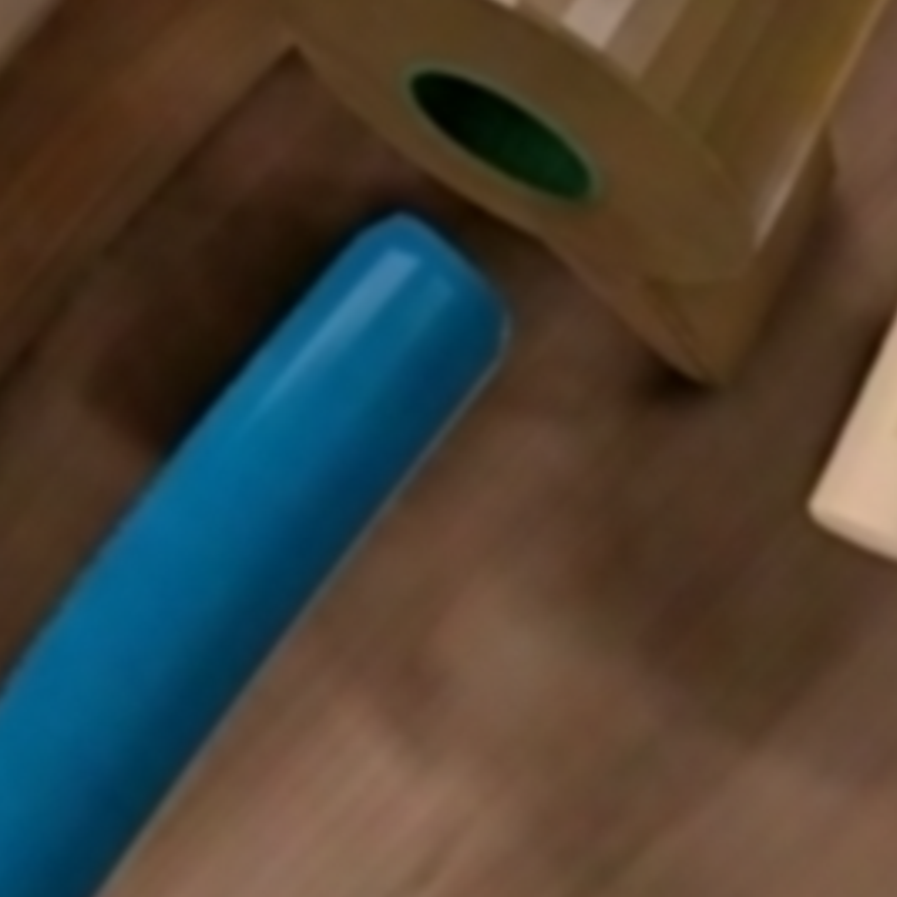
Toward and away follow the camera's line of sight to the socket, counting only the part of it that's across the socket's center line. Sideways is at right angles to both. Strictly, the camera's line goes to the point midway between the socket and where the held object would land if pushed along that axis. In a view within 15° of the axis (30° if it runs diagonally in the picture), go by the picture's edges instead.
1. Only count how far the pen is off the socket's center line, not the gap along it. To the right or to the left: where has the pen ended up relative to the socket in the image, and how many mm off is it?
To the right, 2.4 mm
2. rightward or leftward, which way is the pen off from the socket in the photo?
rightward
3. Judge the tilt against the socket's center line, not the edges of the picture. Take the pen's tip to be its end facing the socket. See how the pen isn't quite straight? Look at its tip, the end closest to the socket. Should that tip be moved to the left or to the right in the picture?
Left
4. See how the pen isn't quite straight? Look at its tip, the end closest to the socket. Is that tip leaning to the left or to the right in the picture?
Right
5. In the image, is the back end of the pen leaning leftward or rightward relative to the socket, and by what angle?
Leftward, 10°
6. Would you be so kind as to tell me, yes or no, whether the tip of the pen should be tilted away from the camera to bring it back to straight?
No
